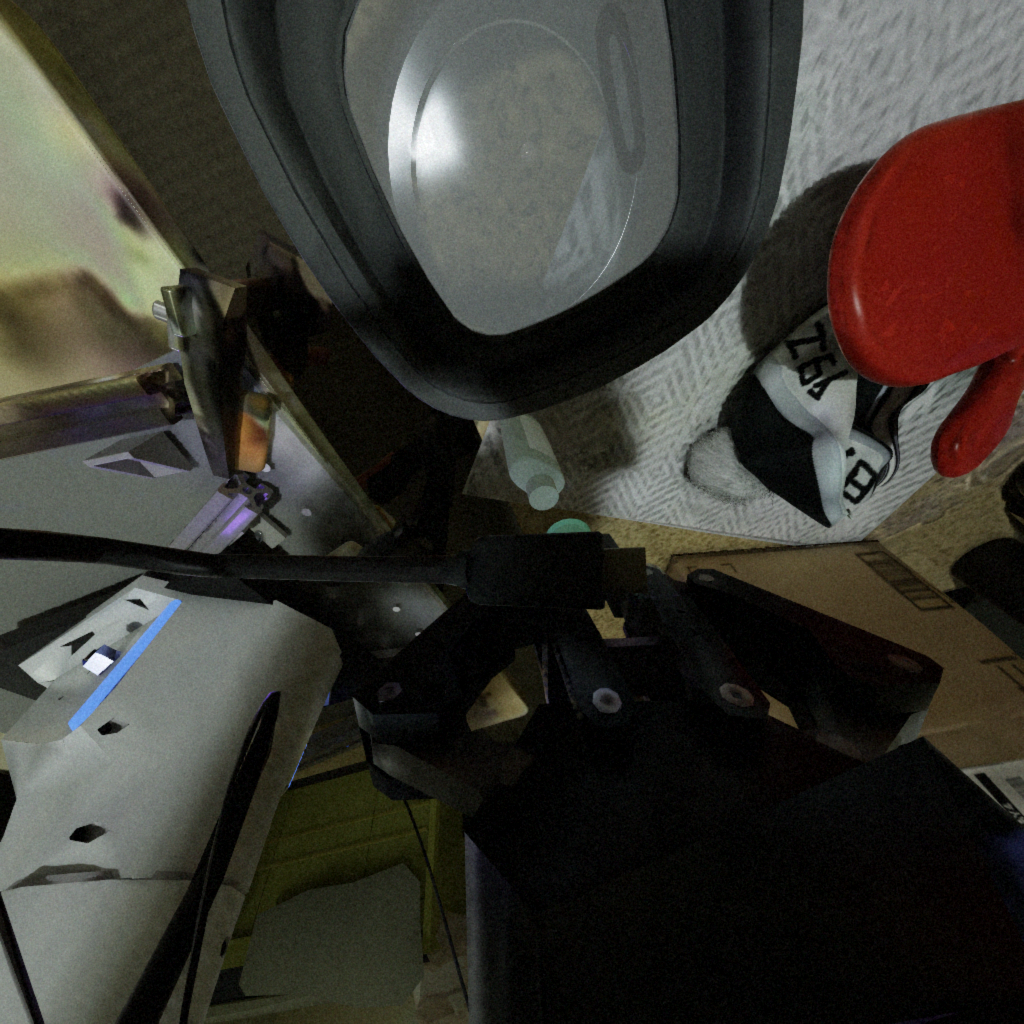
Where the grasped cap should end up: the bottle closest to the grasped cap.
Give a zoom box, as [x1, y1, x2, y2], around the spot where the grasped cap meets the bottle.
[470, 450, 600, 580]
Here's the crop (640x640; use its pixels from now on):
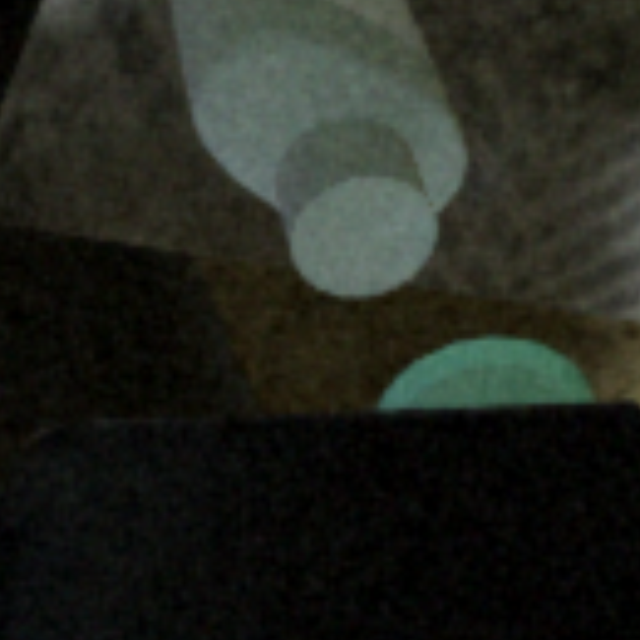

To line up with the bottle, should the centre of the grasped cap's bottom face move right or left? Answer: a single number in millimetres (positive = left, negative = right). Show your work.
Leading end at (482, 422), bottle at (363, 238)
Gap along the axis ≈ 37.5 mm
Pushed straight on, it lands at (408, 211)
Its miss has a component of 50.9 px right
Scale that way ≈ 8.53 px/mm
Offset = 50.9 / 8.53 = 6.0 mm
=> 6.0

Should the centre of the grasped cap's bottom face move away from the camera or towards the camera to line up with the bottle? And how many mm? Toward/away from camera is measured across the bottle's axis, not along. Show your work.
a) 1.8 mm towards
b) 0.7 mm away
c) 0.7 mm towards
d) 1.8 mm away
Leading end at (482, 422), bottle at (363, 238)
Gap along the axis ≈ 37.5 mm
Pushed straight on, it lands at (408, 211)
Its miss has a component of 12.0 px towards the camera
Scale that way ≈ 6.76 px/mm
Offset = 12.0 / 6.76 = 1.8 mm
=> d

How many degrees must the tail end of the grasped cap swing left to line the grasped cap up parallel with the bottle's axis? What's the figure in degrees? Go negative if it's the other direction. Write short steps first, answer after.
Leading end at (482, 422)
10 mm back along its center line: (500, 491)
If it were straight, that would be at (506, 490)
The difference has a component of 5.9 px left
At about 10.46 px/mm, that's 5.9 / 10.46 = 0.6 mm
Its tail end leans asin(0.6 / 10) = 3° that way, so its leading end points right
=> -3

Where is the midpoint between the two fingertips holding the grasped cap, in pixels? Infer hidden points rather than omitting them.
(497, 518)

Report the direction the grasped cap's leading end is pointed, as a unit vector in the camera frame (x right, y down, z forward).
[-0.05, -0.62, 0.79]

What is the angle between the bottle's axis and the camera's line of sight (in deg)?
37
